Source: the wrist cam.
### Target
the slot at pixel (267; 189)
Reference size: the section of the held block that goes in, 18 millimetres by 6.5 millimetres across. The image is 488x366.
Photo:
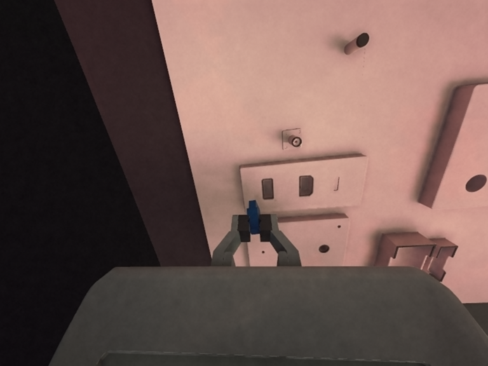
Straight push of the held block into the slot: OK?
No. Swing the held block's rear end 3.5° right and 26.4° toward the camera, pivoting on its leading end. Roll it 10.0° clockwise, as seen from its rear end. Shift the held block 14.7 mm right and 8.0 mm toward the camera. Then guide it straight in.

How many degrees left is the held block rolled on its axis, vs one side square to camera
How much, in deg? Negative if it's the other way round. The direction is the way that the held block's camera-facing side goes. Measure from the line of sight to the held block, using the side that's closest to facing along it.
13.4

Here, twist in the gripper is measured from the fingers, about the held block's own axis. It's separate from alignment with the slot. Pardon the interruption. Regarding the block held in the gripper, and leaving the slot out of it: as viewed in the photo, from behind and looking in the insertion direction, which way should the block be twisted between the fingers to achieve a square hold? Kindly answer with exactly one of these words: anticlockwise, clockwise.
clockwise

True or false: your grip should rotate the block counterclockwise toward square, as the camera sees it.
False
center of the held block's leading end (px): (254, 205)
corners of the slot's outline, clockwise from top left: (262, 180), (271, 179), (272, 197), (264, 198)
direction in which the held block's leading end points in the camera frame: [0.02, -0.75, 0.66]
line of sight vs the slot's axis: 25.1°
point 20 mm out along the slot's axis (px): (270, 198)
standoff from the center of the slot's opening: 14.8 mm
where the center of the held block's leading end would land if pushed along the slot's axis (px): (254, 198)
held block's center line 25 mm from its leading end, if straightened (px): (255, 221)
